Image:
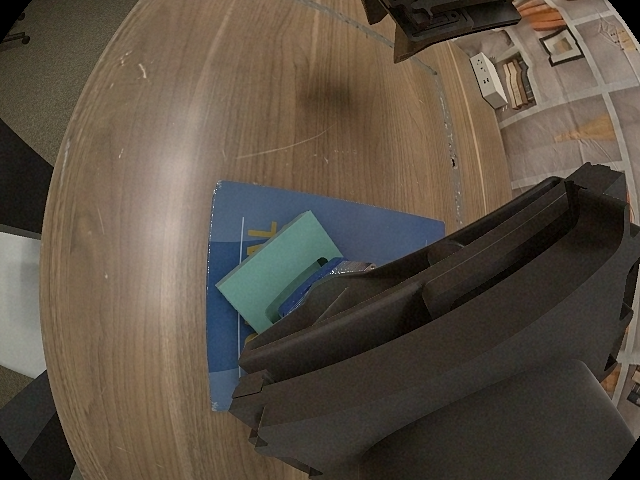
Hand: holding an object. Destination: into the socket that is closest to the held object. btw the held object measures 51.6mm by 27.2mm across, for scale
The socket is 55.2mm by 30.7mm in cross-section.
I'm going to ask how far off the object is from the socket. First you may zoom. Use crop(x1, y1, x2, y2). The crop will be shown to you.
crop(230, 240, 380, 390)
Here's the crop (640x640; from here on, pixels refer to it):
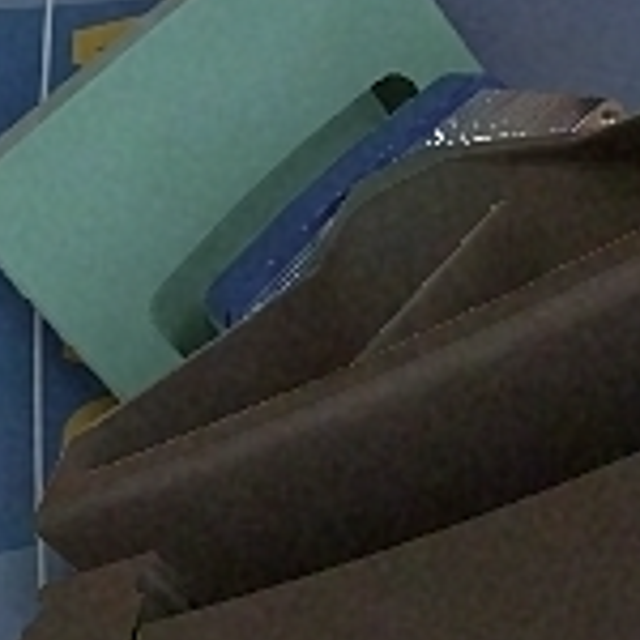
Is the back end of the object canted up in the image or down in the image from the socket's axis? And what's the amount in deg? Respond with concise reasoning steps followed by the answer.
Leading end at [372, 237]
10 mm back along its center line: [405, 249]
If it were straight, that would be at [407, 245]
The difference has a component of 5.0 px down in the image
At about 7.26 px/mm, that's 5.0 / 7.26 = 0.7 mm
Its back end leans asin(0.7 / 10) = 4° that way, so its leading end points up in the image
=> 4° down
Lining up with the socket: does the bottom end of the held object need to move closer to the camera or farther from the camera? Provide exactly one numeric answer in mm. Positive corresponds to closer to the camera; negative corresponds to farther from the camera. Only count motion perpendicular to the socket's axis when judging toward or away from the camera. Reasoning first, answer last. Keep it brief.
Leading end at [372, 237], socket at [329, 248]
Gap along the axis ≈ 8.9 mm
Pushed straight in, it lands at [345, 231]
Its miss has a component of 11.4 px farther from the camera
Scale that way ≈ 5.9 px/mm
Offset = 11.4 / 5.9 = 1.9 mm
=> 1.9
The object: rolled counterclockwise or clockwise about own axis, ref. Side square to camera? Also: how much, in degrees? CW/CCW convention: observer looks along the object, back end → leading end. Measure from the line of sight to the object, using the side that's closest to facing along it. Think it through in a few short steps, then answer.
Across its leading end, its midline runs from [243, 357] to [492, 124]
Square to the camera, that would run from [310, 400] to [434, 74]
So it's rolled about 29° clockwise
=> 29° clockwise
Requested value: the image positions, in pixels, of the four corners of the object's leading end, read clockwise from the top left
[184, 289], [445, 55], [535, 188], [298, 419]
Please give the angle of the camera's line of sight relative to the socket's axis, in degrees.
27
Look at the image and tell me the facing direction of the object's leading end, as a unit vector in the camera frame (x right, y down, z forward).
[-0.45, 0.02, 0.89]
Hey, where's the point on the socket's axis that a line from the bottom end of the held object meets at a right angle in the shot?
[356, 255]
